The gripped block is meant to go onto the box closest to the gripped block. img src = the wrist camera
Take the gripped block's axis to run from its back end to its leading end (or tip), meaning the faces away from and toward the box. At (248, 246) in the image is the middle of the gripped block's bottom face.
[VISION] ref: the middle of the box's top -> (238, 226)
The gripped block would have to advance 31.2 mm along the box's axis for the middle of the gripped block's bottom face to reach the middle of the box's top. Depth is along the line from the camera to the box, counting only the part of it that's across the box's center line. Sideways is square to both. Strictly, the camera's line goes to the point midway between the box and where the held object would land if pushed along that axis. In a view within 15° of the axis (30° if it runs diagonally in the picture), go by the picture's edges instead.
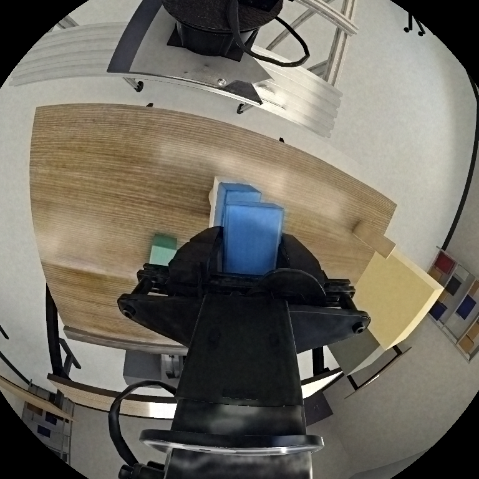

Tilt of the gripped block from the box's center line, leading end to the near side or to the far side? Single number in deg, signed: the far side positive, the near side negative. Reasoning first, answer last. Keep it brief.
Leading end at (248, 246)
20 mm back along its center line: (248, 257)
If it were straight, that would be at (257, 263)
The difference has a component of 8.4 px to the near side
At about 1.36 px/mm, that's 8.4 / 1.36 = 6.2 mm
Its back end leans asin(6.2 / 20) = 18° that way, so its leading end points to the far side
Answer: 18
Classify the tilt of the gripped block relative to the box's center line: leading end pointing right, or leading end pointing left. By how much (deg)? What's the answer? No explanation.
right, 8°
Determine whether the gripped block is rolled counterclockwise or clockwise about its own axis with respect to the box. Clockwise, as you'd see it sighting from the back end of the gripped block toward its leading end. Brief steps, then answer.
Across its leading end, its midline runs from (226, 244) to (270, 248)
Matched to the box, that would run from (226, 243) to (270, 250)
So it's rolled about 5° counterclockwise
Answer: counterclockwise
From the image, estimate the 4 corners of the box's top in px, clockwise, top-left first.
(225, 188), (262, 192), (248, 258), (215, 258)
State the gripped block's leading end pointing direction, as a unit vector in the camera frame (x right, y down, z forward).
[0.04, -0.28, 0.96]
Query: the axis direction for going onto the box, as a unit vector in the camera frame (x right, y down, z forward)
[-0.23, -0.47, 0.85]
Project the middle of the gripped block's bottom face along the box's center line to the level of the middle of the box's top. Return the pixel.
(238, 227)
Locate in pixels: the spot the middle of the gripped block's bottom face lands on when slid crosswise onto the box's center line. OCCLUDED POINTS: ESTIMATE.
(248, 246)
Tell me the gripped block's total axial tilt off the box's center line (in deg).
20°
